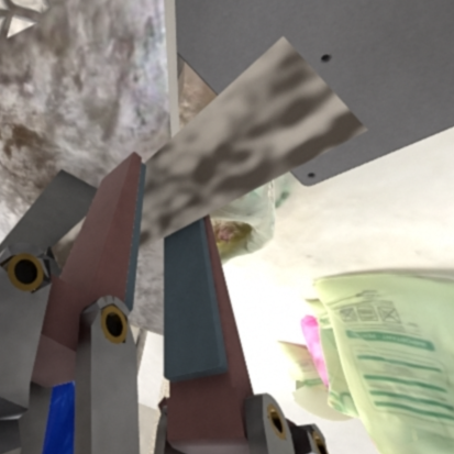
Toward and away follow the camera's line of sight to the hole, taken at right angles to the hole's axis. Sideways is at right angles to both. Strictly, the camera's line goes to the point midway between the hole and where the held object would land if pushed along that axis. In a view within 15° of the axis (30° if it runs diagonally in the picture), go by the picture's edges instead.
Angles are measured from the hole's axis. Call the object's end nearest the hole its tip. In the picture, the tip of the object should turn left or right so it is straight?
right
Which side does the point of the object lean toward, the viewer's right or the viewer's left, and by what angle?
The viewer's left, 18°
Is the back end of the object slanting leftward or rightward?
It slants rightward.
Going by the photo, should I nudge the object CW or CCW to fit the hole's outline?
Nudge it 14° CCW.
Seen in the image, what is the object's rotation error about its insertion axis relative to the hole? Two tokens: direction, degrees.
clockwise 14
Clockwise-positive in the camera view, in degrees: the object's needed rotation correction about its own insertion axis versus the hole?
-14°
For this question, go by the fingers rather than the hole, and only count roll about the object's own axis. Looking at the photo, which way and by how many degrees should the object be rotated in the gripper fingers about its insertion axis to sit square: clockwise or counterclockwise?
counterclockwise, 22°
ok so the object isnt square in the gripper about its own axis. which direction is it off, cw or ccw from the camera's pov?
cw
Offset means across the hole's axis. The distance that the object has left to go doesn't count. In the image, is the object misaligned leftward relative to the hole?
Yes
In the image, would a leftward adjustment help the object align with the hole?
No
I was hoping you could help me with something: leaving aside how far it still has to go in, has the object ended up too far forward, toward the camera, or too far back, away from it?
forward
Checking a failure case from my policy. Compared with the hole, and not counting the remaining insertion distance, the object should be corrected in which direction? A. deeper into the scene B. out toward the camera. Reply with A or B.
A
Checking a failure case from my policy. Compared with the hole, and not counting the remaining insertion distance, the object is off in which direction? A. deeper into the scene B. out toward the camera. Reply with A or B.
B
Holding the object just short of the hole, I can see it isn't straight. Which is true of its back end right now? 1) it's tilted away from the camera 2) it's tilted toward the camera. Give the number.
1
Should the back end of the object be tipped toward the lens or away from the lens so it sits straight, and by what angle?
Toward the lens, 10°
